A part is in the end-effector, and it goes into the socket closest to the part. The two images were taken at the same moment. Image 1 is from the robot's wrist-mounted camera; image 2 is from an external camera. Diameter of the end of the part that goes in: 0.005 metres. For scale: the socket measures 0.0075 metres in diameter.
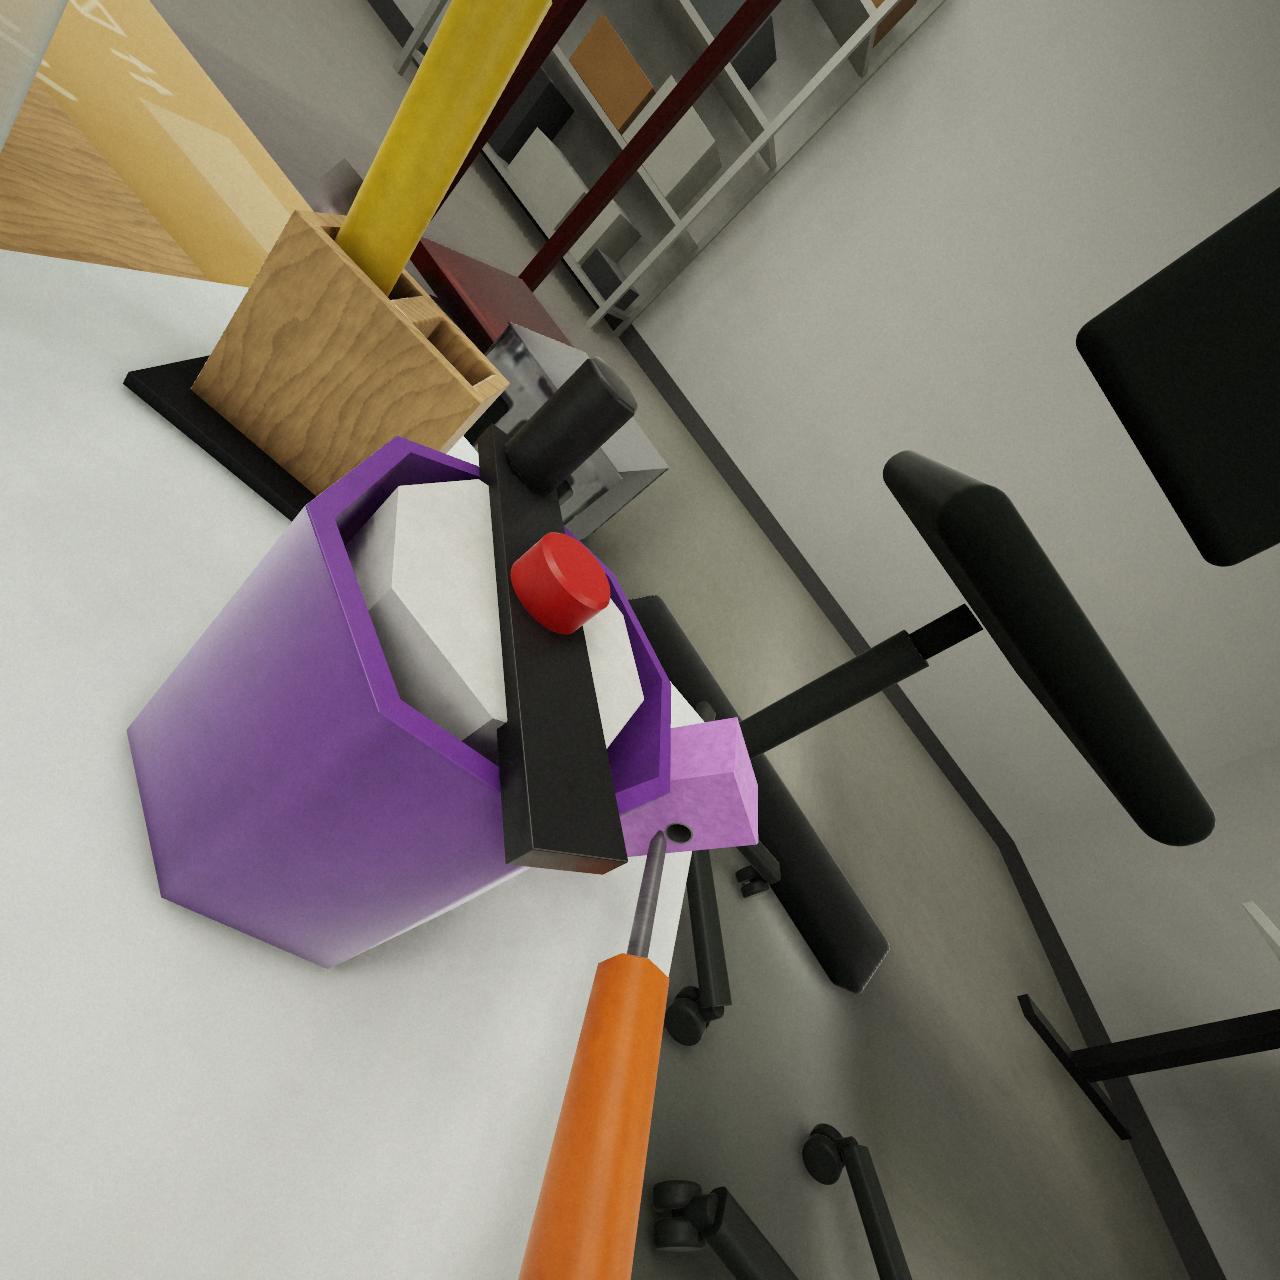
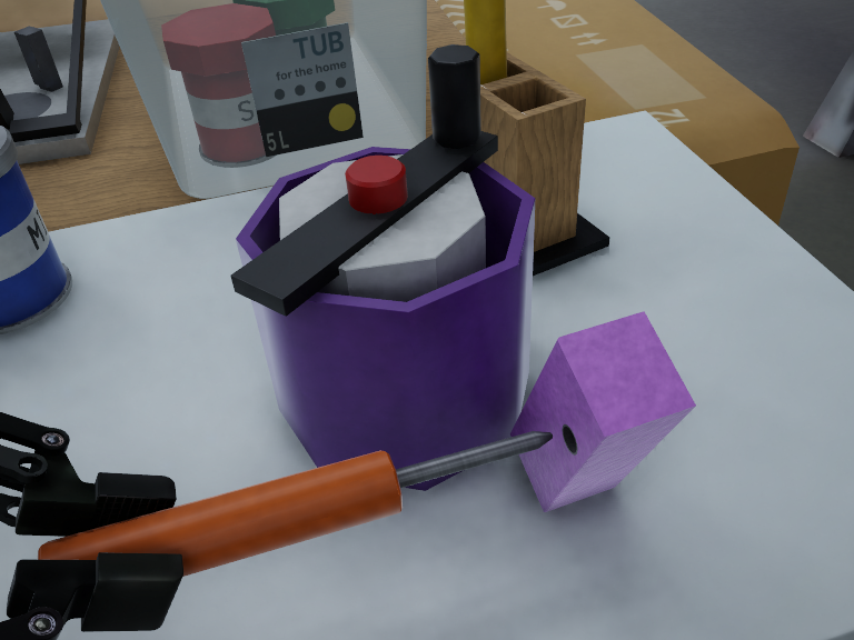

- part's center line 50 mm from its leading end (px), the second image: (375, 485)
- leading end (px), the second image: (552, 435)
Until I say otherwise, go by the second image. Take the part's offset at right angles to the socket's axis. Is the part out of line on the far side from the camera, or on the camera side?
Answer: On the far side from the camera, 5.0 mm.
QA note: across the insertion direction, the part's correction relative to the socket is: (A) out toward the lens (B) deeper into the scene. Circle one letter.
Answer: A
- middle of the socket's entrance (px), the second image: (569, 439)
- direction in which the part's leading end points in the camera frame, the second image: [0.95, -0.22, 0.24]
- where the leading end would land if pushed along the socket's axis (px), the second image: (560, 432)
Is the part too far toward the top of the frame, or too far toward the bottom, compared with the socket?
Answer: Too far toward the top
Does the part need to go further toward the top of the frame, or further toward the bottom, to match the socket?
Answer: Further toward the bottom
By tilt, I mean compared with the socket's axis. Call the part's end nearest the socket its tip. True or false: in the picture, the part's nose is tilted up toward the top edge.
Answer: False
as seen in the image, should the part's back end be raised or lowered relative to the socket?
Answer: it should be lowered.
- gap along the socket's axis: 2.5 mm
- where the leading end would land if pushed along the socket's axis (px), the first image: (661, 825)
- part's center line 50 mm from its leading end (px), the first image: (629, 998)
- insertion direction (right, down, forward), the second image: [0.93, -0.27, 0.23]
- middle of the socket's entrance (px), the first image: (678, 833)
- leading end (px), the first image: (660, 832)
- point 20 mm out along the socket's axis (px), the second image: (501, 462)
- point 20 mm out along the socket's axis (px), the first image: (670, 889)
